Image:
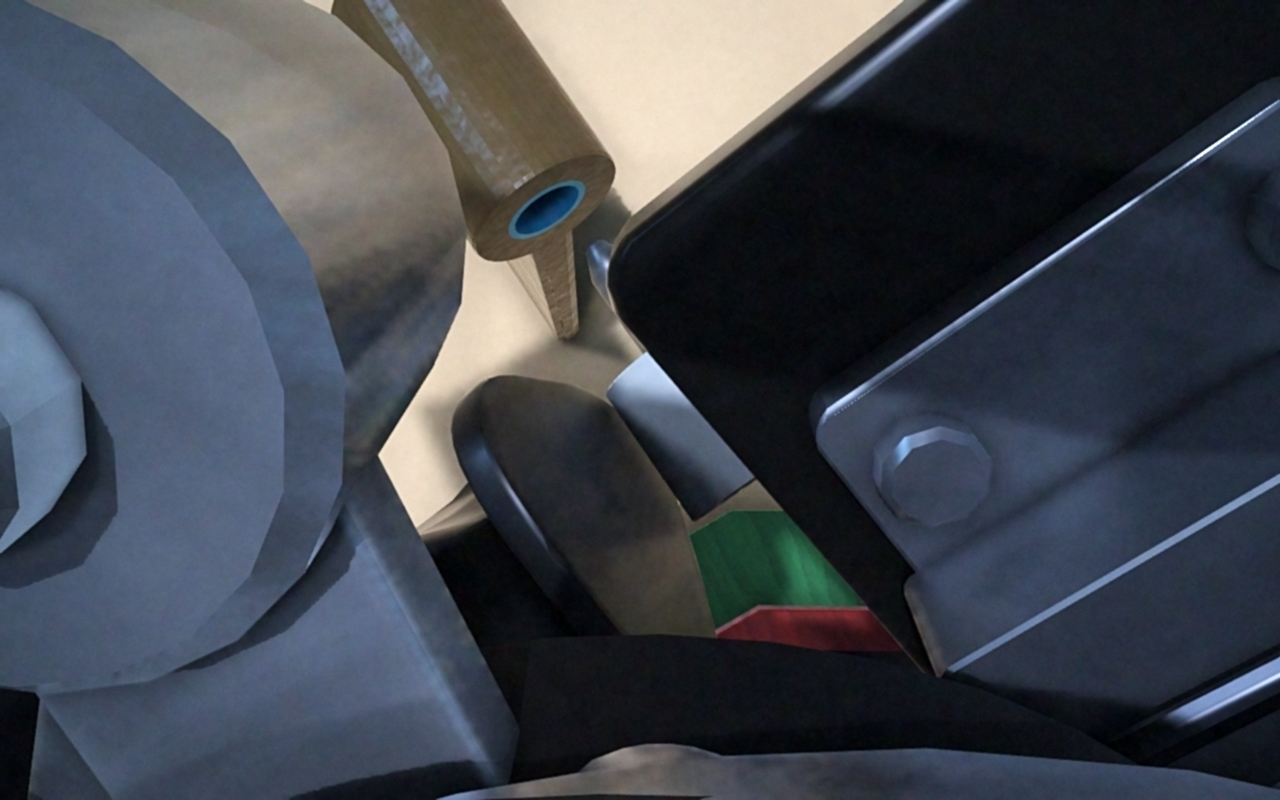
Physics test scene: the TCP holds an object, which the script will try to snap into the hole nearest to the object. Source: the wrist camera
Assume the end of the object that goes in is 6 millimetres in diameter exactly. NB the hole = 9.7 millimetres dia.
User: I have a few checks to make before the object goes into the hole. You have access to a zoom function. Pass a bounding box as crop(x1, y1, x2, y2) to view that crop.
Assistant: crop(490, 130, 670, 310)
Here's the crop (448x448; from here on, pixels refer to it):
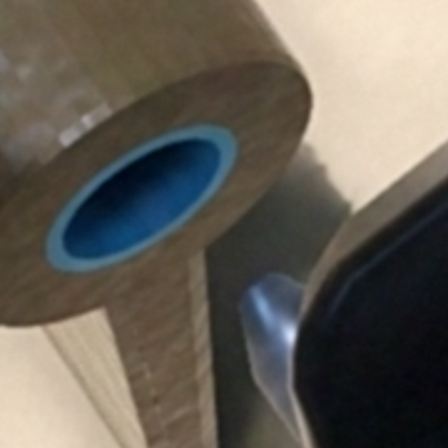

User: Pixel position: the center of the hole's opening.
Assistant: (142, 200)

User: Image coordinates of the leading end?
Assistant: (258, 286)

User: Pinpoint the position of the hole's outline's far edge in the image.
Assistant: (163, 229)

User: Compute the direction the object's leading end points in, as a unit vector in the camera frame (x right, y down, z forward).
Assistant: [-0.56, -0.81, 0.14]

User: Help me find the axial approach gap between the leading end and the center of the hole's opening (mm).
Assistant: 6

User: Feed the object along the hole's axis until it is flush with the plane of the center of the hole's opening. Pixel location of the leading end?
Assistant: (196, 195)

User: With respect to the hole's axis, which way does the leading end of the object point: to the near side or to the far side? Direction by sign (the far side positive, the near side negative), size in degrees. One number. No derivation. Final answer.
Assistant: -4

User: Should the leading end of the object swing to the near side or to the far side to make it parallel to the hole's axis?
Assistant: Far side

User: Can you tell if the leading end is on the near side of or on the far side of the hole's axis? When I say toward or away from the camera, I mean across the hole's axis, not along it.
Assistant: Far side

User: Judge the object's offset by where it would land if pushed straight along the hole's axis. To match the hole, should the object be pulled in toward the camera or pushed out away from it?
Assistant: Pulled in

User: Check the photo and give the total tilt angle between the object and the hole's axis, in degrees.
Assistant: 4
